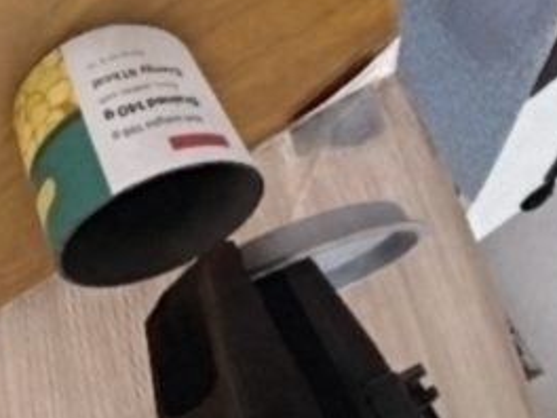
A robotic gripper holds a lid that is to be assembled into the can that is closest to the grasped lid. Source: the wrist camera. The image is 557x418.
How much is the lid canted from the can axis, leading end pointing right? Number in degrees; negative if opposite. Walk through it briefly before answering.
Leading end at (299, 254)
10 mm back along its center line: (313, 289)
If it were straight, that would be at (319, 286)
The difference has a component of 6.3 px left
At about 3.84 px/mm, that's 6.3 / 3.84 = 1.6 mm
Its tail end leans asin(1.6 / 10) = 9° that way, so its leading end points right
Answer: +9
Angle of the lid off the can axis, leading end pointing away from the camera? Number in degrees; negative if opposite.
-2
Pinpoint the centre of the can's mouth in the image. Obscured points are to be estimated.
(164, 233)
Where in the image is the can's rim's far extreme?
(189, 261)
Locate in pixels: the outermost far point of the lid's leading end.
(301, 277)
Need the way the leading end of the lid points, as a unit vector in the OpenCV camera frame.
[-0.33, -0.84, 0.43]
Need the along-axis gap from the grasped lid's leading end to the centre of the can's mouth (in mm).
24.9
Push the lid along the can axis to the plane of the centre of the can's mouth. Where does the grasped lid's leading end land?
(256, 180)
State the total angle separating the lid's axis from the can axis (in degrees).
10
